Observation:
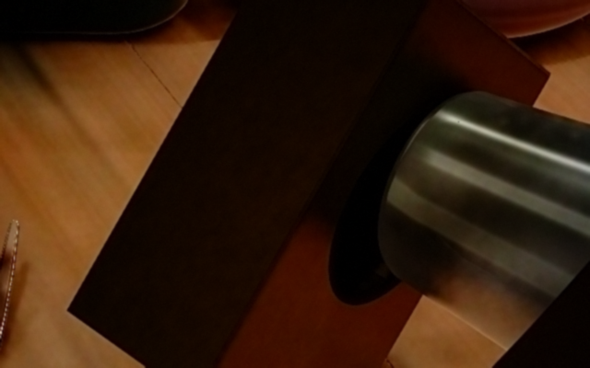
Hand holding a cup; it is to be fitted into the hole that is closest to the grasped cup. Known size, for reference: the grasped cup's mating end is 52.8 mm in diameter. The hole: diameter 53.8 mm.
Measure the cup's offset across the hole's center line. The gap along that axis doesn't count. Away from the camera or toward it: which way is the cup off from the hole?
away

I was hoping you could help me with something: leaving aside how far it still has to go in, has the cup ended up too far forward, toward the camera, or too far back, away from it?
back

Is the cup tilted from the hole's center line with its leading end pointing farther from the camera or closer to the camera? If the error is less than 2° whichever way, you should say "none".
farther

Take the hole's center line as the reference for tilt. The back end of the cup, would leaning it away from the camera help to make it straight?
Yes

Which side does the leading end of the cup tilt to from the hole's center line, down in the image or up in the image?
down

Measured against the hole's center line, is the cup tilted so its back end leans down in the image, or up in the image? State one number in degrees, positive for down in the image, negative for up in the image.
-4
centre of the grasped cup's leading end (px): (437, 183)
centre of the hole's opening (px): (403, 205)
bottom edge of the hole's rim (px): (345, 303)
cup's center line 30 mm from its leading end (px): (542, 232)
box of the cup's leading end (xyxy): [373, 89, 497, 274]
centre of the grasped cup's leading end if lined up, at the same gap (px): (417, 214)
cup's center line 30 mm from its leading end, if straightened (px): (541, 243)
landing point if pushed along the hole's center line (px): (423, 175)
